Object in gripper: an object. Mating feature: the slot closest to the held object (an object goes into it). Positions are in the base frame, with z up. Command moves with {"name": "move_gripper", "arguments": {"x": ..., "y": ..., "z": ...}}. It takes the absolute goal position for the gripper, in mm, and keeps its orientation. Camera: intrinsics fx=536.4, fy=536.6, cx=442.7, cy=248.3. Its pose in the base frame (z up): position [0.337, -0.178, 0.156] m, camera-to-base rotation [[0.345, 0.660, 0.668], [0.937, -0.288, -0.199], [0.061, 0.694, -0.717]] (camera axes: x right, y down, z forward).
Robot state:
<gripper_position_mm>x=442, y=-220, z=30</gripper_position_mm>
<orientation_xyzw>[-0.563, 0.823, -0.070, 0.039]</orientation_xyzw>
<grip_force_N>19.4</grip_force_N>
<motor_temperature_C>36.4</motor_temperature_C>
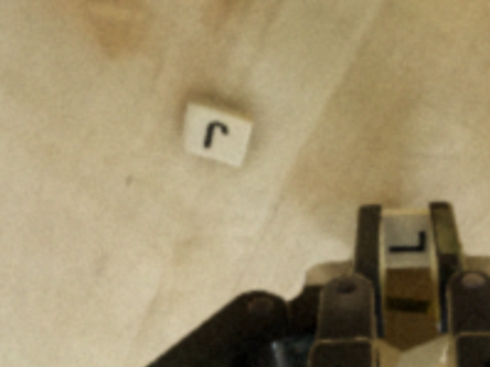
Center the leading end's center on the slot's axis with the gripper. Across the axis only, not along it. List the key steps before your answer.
Now at x=442, y=-220, z=30
Move by x=0, y=0, z=6
x: 442 + 0 = 442
y: -220 + 0 = -220
z: 30 + 6 = 36
So: {"name": "move_gripper", "arguments": {"x": 442, "y": -220, "z": 36}}
